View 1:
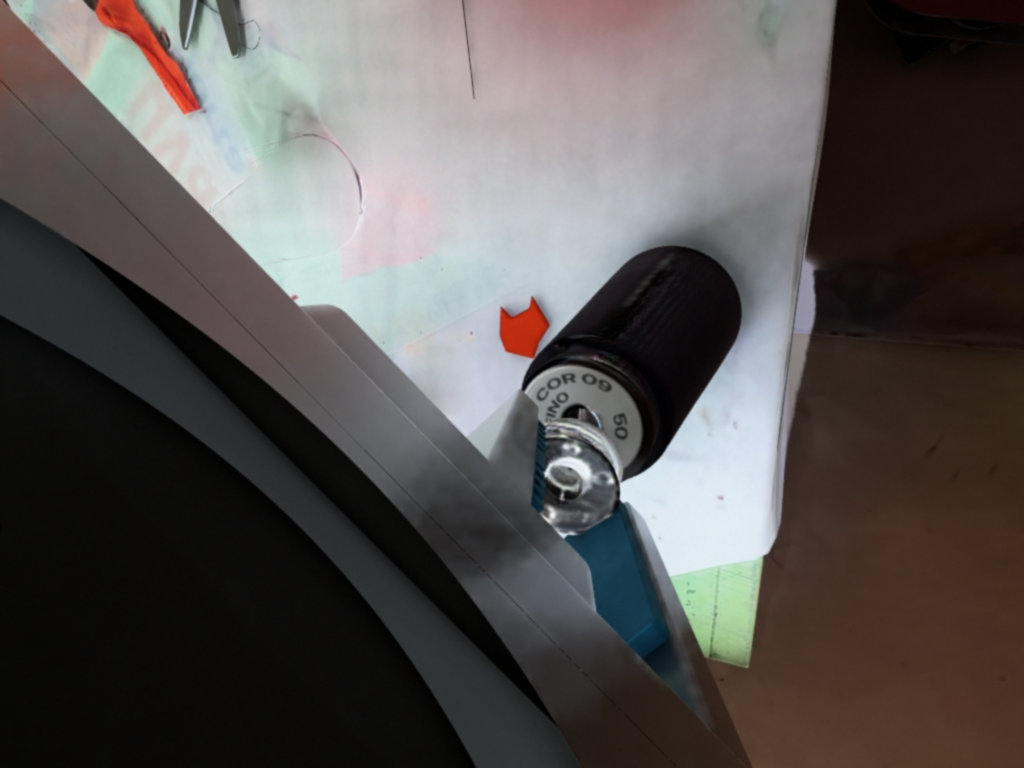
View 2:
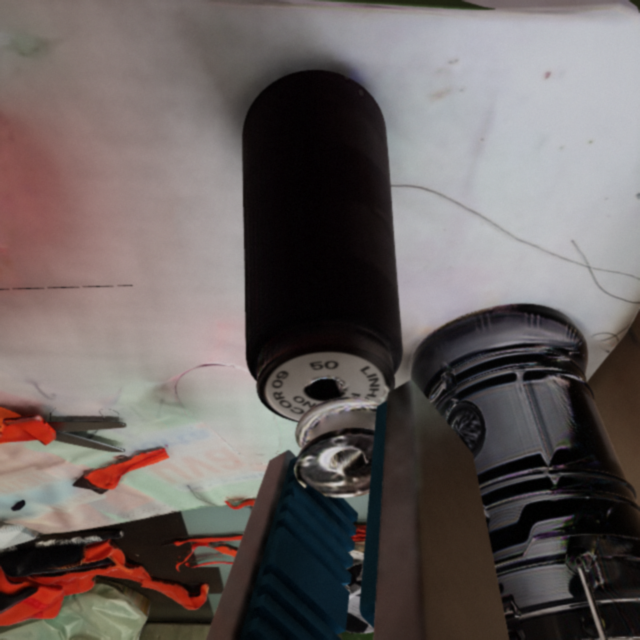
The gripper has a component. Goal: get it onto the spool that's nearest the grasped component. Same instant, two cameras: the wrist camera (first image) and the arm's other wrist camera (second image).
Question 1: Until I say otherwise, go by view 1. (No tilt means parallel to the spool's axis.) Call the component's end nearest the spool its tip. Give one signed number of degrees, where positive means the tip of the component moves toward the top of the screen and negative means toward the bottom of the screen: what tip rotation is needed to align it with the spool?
-2

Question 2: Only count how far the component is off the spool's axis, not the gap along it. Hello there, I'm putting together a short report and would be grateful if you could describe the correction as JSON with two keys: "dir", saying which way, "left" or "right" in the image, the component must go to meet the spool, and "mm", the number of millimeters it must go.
{"dir": "left", "mm": 1.8}

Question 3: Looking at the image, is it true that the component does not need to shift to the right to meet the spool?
Yes

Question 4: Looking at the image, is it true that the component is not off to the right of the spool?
No

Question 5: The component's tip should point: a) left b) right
b

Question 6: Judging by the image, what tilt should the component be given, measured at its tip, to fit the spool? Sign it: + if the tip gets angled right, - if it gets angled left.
8°

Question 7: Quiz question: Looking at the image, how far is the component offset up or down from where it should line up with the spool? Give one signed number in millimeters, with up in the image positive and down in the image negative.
-3.4 mm

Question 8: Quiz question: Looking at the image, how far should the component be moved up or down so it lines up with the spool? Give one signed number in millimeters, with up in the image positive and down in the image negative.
+3.4 mm

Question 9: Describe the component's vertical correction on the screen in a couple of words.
Move it up
